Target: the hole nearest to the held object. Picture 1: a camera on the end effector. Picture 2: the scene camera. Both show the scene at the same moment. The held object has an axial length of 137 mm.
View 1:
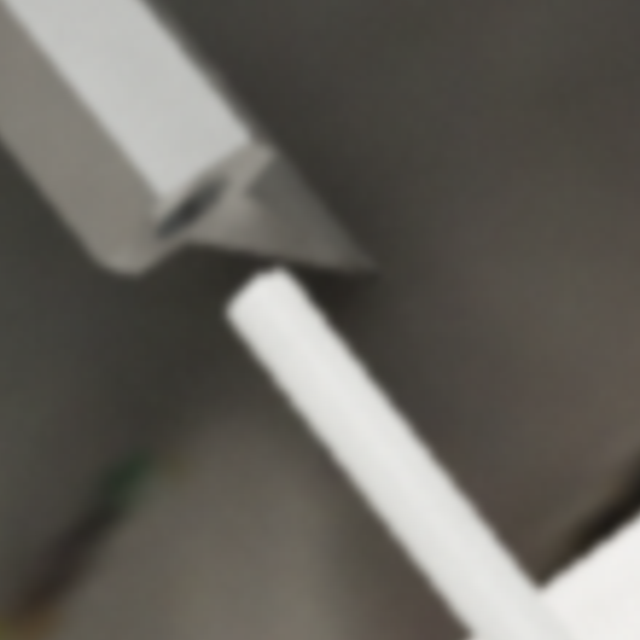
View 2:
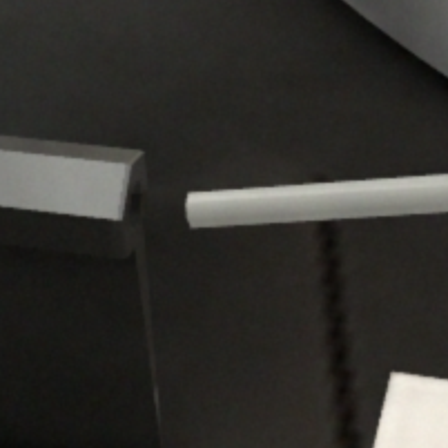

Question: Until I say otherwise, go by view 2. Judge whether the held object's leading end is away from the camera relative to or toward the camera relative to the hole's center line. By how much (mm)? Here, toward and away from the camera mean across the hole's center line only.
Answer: Toward, 0.3 mm

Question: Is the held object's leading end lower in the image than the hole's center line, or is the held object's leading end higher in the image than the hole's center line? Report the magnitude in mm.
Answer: Higher, 0.1 mm

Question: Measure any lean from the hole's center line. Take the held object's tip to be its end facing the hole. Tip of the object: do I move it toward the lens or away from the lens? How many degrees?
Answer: Toward the lens, 9°

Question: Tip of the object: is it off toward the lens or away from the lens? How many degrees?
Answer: Away from the lens, 9°

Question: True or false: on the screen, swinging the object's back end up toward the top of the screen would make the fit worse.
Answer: True

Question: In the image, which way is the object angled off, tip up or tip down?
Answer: Tip down
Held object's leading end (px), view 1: (258, 296)
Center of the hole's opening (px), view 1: (192, 208)
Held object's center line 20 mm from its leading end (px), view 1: (444, 535)
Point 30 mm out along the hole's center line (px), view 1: (492, 579)
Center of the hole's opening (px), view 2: (135, 204)
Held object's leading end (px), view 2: (192, 210)
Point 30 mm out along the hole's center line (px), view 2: (382, 233)
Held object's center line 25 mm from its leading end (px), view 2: (396, 196)
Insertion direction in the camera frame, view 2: [-0.96, -0.10, 0.25]
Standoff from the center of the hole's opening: 7.1 mm
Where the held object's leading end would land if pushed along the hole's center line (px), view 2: (135, 203)
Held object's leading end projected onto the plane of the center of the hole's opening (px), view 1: (189, 209)
